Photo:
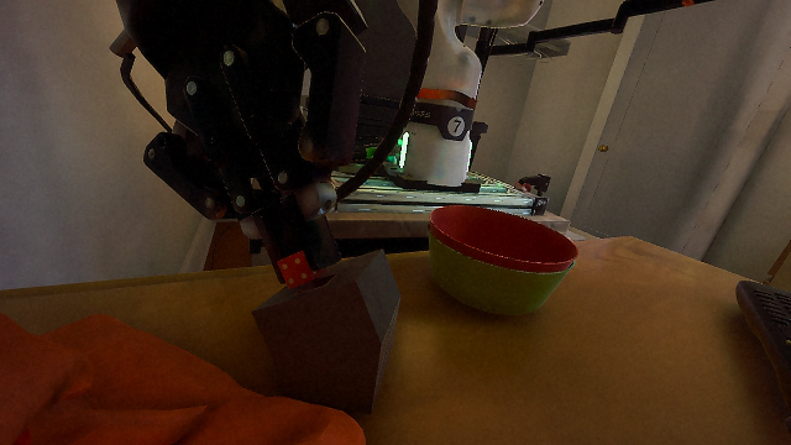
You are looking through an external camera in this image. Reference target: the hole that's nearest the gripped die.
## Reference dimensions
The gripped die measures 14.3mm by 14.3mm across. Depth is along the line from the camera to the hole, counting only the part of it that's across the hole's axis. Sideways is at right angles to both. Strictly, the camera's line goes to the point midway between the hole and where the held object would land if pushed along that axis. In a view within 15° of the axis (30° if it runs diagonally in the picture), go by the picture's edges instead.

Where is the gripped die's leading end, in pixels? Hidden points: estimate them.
[309, 280]
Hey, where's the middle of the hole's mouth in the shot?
[317, 282]
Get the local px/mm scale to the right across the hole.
2.2
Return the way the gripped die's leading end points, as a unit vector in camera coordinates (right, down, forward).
[0.39, 0.92, 0.03]
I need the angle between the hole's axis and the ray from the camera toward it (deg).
77
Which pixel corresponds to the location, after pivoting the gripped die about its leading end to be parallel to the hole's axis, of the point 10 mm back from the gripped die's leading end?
[300, 261]
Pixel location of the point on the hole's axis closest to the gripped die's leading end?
[315, 277]
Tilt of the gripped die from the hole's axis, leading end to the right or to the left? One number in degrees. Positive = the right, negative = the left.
1
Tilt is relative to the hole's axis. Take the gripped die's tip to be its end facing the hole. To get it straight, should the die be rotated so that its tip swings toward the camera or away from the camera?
Away from the camera
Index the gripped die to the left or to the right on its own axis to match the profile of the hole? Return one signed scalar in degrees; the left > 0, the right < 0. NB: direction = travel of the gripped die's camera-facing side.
0
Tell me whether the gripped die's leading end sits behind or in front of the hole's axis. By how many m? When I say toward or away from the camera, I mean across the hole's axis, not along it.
Hard to tell from this view: probably between 0.0040 m in front and 0.0080 m behind. I'd look again from closer, or from another side.
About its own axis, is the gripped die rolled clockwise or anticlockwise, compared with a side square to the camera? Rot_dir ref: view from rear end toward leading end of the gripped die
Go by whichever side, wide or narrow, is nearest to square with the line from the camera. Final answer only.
clockwise
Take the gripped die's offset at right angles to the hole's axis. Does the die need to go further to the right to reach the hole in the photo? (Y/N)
Y
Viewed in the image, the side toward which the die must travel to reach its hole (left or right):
Right
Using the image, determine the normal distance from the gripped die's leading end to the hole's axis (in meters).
0.0036
